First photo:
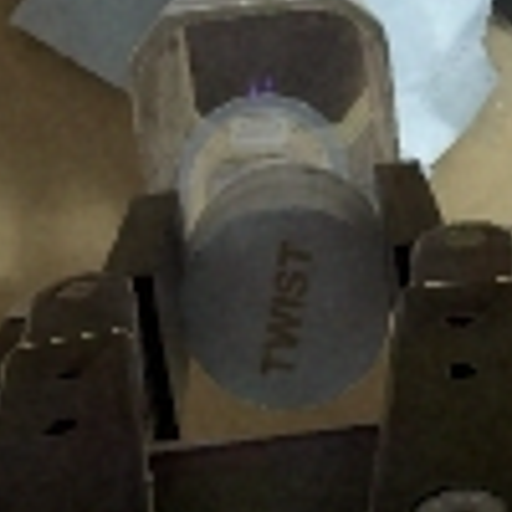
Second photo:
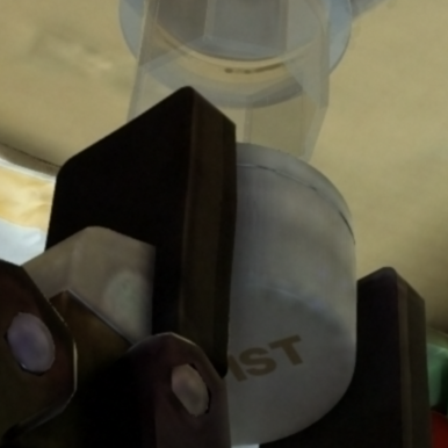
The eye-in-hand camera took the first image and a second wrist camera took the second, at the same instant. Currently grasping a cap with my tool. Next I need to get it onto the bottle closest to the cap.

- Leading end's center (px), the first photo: (288, 262)
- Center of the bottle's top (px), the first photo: (259, 213)
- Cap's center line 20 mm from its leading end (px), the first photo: (288, 307)
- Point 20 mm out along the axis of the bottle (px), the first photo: (256, 257)
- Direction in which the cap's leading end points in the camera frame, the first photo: [-0.01, -0.07, 1.00]
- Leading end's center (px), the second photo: (226, 239)
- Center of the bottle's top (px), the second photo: (225, 115)
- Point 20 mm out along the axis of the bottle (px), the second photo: (215, 225)
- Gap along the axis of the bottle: 17.3 mm
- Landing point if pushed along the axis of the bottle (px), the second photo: (234, 145)
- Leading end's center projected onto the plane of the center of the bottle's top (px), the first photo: (288, 224)
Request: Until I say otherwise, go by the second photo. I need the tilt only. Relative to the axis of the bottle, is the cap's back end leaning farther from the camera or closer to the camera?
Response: Closer
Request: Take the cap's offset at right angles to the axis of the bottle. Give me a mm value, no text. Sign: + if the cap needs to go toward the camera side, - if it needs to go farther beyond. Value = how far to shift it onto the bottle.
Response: 5.2
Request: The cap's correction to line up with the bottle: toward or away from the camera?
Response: Toward
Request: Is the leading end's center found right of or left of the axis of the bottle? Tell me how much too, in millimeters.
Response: Right, 1.5 mm
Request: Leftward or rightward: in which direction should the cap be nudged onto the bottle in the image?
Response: Leftward
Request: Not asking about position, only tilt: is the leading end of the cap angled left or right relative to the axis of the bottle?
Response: Left
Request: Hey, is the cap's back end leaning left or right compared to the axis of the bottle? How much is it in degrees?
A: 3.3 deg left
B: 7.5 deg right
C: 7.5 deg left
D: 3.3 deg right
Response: D
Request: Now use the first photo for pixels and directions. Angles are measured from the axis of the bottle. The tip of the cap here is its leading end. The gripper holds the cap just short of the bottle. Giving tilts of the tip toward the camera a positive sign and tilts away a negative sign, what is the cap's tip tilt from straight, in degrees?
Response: -4.3°
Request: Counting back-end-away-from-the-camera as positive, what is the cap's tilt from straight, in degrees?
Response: -4.3 degrees
